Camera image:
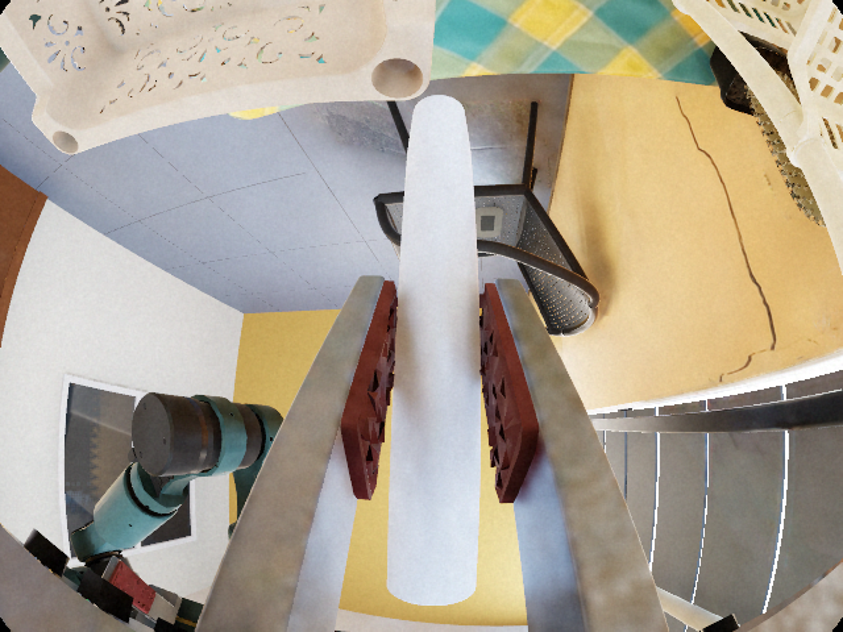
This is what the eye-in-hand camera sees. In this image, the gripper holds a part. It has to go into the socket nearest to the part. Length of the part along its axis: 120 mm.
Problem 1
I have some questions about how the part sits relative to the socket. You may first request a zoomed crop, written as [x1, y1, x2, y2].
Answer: [260, 0, 570, 310]
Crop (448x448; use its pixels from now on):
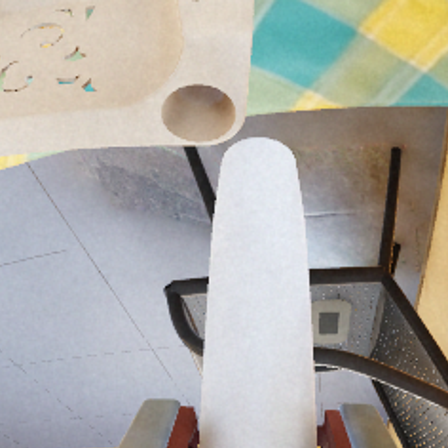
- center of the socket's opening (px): (198,114)
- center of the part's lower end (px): (258,164)
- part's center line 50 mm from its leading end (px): (258,379)
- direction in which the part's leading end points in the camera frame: [0.03, -0.95, 0.30]
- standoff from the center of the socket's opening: 14 mm
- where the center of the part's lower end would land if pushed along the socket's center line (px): (258,127)
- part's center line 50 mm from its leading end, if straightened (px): (259,379)
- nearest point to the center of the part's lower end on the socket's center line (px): (194,150)
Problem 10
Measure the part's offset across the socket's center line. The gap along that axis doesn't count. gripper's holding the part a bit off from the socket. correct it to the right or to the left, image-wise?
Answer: to the left
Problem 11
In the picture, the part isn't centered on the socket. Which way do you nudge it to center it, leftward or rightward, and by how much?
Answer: Leftward, 13 mm
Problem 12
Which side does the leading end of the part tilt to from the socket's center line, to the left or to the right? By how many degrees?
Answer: 0°
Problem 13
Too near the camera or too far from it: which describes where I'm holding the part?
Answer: Too far from it.
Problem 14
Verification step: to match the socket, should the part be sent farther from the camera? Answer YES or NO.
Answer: NO
